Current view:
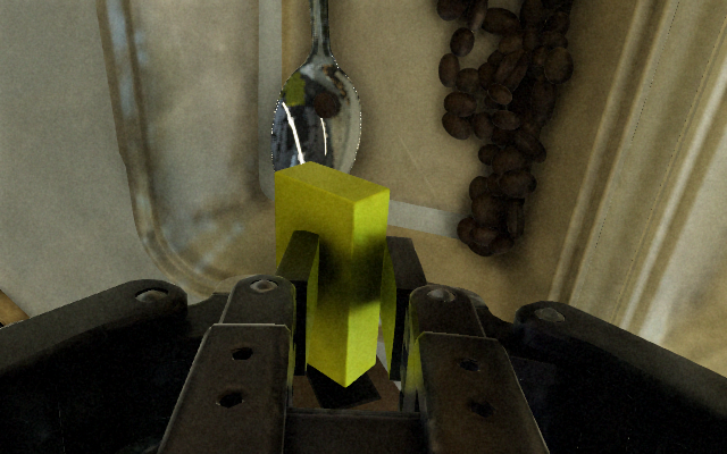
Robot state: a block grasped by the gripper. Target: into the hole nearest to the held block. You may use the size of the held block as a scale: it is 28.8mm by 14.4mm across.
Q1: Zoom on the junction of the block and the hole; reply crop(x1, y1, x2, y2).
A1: crop(150, 74, 530, 454)
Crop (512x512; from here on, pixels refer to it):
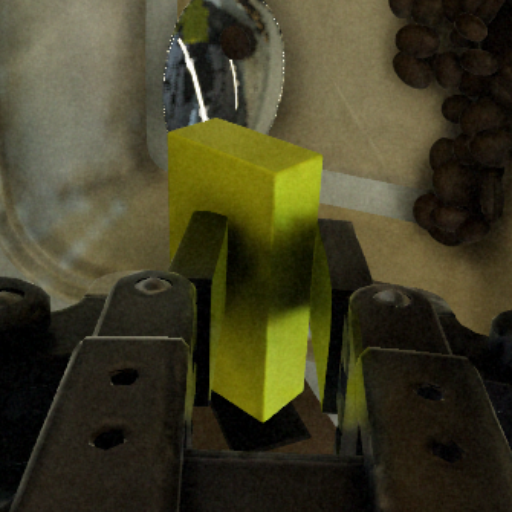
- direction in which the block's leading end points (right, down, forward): [-0.06, 0.90, 0.44]
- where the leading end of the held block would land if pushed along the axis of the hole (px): x=235, y=440
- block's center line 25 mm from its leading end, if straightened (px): x=238, y=288
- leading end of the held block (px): x=236, y=377
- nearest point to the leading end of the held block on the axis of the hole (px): x=250, y=338

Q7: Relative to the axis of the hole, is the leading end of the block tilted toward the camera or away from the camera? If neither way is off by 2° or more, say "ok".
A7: ok

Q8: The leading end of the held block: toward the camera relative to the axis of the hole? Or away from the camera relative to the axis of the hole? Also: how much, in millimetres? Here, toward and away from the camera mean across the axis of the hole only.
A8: toward, 14 mm

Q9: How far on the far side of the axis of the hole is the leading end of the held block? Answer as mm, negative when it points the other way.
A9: -14

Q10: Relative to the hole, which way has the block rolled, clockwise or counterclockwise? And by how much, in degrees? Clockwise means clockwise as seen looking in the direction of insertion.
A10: counterclockwise, 28°

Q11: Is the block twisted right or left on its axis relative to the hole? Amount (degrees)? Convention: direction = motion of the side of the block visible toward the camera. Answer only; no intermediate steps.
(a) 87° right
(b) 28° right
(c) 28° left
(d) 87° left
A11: b
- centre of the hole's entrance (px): x=248, y=399
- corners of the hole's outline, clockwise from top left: x=196, y=367, x=259, y=353, x=306, y=434, x=235, y=454
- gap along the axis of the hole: 20 mm
